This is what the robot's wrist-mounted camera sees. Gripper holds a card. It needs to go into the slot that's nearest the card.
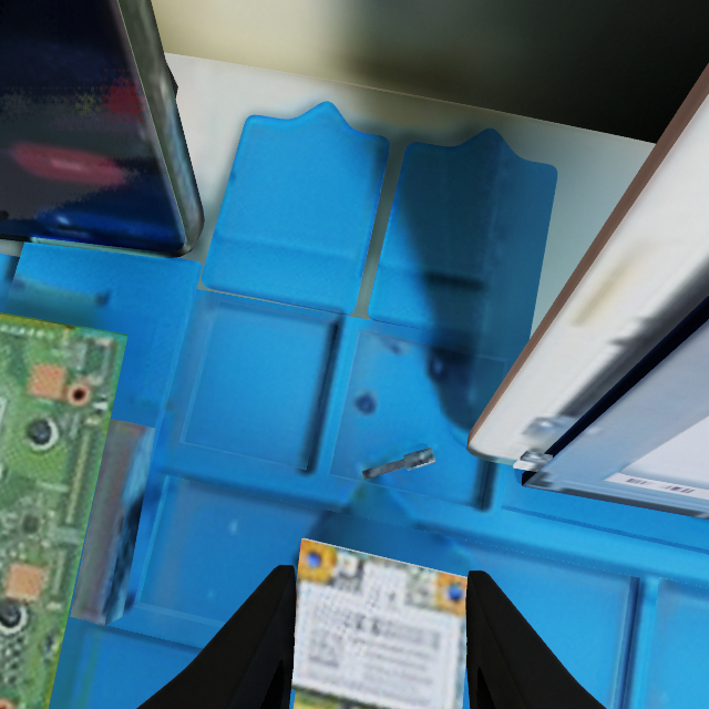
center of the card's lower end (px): (376, 638)
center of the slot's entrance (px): (382, 592)
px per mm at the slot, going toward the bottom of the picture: 4.7
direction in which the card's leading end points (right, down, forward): [0.05, 0.25, 0.97]
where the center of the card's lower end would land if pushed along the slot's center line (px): (378, 602)
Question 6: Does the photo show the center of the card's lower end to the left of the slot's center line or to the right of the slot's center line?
left
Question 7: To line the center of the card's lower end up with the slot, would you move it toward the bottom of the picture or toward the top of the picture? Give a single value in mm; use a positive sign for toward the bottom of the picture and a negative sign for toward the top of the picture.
-2.0
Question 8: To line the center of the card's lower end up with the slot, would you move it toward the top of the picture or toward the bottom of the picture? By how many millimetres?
2.0 mm up
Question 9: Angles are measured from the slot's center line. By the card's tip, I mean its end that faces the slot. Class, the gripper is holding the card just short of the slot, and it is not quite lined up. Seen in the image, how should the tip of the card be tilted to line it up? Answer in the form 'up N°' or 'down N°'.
up 5°
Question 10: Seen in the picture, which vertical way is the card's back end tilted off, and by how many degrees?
Up, 5°
